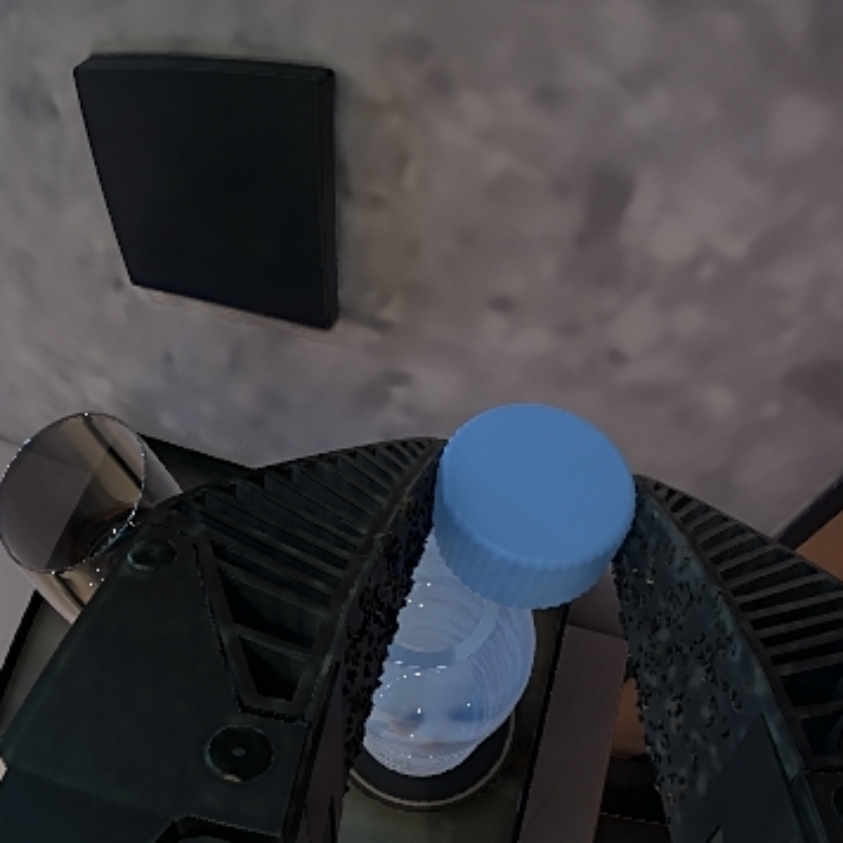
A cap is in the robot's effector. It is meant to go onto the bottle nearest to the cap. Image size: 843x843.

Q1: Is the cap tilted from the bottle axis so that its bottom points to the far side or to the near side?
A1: near side
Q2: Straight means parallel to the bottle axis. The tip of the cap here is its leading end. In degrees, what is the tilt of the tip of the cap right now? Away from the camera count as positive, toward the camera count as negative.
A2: -5°
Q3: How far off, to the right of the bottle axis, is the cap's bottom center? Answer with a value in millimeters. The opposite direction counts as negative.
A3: 14.8
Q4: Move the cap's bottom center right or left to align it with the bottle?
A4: left
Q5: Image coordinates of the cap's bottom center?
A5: [524, 525]
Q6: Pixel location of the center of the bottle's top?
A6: [428, 579]
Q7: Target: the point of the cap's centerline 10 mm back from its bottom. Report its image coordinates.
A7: [536, 491]
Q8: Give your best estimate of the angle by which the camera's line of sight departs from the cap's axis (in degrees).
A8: 33°
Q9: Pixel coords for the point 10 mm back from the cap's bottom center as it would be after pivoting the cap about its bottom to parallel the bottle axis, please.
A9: [535, 495]
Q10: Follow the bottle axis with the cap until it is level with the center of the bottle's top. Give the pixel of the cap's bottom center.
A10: [500, 590]
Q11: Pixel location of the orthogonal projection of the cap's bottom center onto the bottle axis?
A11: [435, 511]
